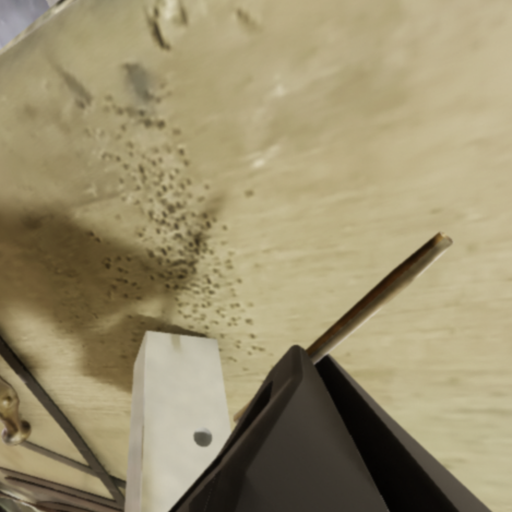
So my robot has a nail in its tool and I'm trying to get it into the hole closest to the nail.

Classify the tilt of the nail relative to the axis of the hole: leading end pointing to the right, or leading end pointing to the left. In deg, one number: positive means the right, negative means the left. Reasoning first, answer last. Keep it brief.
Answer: Leading end at [238, 420]
50 mm back along its center line: [313, 354]
If it were straight, that would be at [305, 344]
The difference has a component of 6.9 px to the right
At about 3.08 px/mm, that's 6.9 / 3.08 = 2.2 mm
Its tail end leans asin(2.2 / 50) = 3° that way, so its leading end points to the left
Answer: -3

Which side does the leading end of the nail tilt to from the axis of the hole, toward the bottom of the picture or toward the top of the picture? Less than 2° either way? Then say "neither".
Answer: Up

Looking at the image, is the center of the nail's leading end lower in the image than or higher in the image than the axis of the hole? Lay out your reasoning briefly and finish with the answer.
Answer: Leading end at [238, 420], hole at [202, 436]
Gap along the axis ≈ 31.5 mm
Pushed straight in, it lands at [210, 451]
Its miss has a component of 12.9 px toward the bottom of the picture
Scale that way ≈ 2.23 px/mm
Offset = 12.9 / 2.23 = 5.8 mm
Answer: Lower
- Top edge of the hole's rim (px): [203, 427]
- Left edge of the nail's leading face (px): [232, 418]
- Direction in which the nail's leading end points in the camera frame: [-0.42, 0.63, 0.65]
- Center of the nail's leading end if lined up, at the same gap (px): [228, 404]
